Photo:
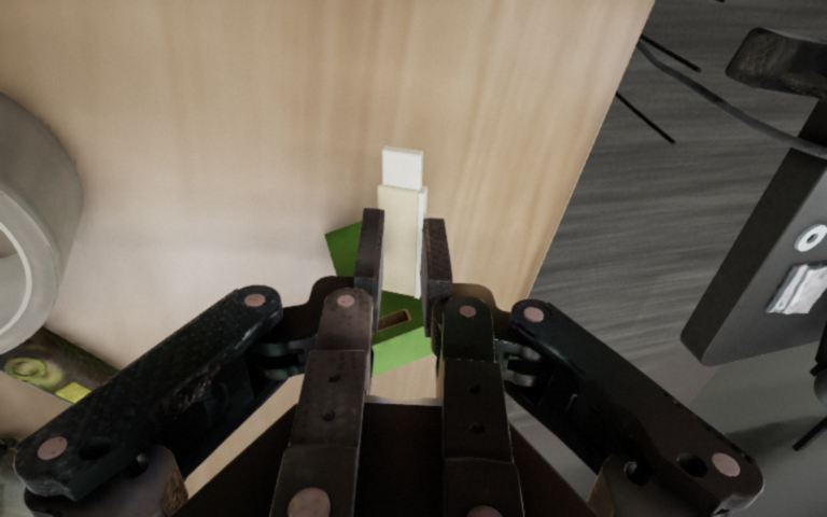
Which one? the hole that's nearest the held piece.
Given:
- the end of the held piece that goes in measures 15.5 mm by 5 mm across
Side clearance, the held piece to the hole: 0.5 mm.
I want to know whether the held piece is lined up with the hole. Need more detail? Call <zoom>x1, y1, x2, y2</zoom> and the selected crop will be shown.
<zoom>280, 130, 500, 350</zoom>
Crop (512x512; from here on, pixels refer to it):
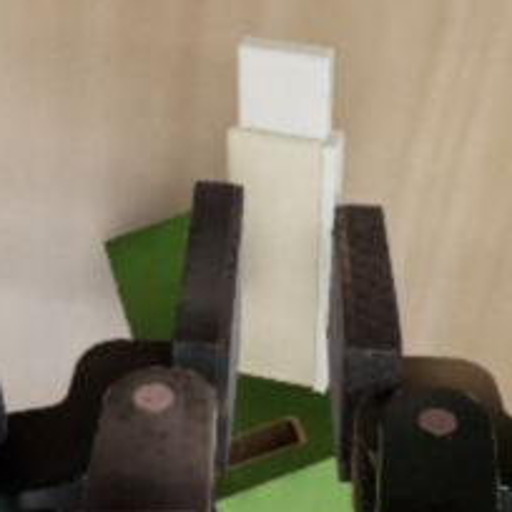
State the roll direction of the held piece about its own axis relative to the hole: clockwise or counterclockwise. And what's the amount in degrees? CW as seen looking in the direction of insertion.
32° clockwise
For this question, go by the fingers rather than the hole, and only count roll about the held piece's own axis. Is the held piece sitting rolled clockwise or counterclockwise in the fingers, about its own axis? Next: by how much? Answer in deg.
15° clockwise
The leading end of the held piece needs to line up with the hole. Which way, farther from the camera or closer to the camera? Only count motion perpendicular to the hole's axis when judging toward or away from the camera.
farther
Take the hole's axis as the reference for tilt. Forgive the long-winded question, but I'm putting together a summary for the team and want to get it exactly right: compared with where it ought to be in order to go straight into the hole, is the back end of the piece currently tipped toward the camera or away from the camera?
Away
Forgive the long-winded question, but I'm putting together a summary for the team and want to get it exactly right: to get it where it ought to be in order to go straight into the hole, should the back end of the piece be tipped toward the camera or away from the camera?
Toward
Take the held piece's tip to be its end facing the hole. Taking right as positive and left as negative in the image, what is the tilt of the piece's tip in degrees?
-13°
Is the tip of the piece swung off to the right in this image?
No.
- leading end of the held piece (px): [280, 373]
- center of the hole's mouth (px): [250, 446]
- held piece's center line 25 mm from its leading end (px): [282, 243]
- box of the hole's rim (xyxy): [201, 419, 298, 471]
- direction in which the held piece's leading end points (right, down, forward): [-0.02, 0.78, 0.62]
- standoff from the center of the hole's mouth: 18.4 mm
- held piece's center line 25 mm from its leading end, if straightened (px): [244, 256]
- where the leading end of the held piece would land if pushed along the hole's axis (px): [303, 447]
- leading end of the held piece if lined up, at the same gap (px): [223, 374]
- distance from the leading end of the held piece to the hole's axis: 9.4 mm
